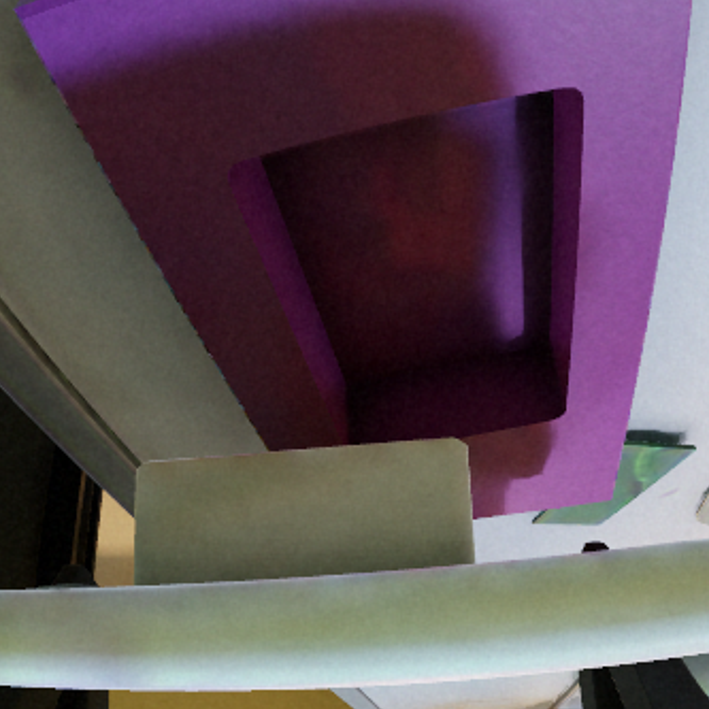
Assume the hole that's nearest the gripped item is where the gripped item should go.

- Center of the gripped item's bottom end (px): (324, 503)
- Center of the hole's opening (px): (436, 319)
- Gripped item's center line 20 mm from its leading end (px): (331, 653)
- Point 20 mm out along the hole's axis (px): (453, 460)
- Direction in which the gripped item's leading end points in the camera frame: [-0.06, -0.95, 0.31]
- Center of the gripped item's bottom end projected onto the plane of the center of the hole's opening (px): (322, 406)
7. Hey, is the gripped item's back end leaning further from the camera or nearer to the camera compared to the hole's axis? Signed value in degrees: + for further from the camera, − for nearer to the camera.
12
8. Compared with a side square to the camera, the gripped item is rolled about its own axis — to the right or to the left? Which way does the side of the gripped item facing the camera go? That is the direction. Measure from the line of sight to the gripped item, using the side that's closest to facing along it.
Left
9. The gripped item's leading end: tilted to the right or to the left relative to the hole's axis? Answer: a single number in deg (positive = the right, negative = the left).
0
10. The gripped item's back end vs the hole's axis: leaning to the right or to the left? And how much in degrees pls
0°
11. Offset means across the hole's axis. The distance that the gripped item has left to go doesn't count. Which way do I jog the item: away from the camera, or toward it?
toward
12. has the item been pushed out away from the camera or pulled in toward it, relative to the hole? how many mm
pushed out away from the camera, 18.3 mm
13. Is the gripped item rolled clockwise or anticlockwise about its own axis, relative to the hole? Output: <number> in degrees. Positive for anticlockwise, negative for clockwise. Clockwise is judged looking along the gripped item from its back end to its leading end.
-7
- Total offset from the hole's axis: 24.3 mm
